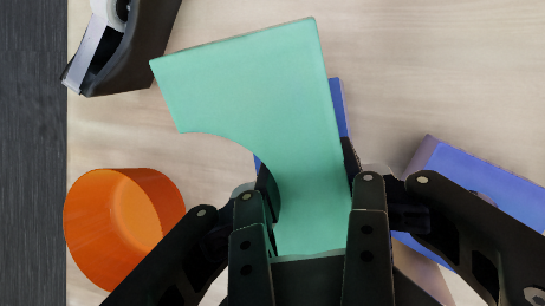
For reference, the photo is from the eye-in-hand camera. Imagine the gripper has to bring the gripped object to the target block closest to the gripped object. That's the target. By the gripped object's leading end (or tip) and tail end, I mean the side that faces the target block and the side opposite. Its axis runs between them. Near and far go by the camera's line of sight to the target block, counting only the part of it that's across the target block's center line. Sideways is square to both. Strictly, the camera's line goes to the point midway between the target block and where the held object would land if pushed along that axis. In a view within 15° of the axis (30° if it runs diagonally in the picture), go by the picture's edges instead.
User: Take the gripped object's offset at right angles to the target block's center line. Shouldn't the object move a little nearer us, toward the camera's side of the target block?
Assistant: Yes

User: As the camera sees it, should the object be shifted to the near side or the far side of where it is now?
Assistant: the near side

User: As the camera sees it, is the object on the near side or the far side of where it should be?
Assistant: the far side

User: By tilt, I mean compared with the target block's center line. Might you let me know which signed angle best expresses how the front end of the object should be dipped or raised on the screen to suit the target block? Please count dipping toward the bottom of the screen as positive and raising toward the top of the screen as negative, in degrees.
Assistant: +21°

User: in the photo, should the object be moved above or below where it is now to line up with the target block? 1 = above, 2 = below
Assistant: 1
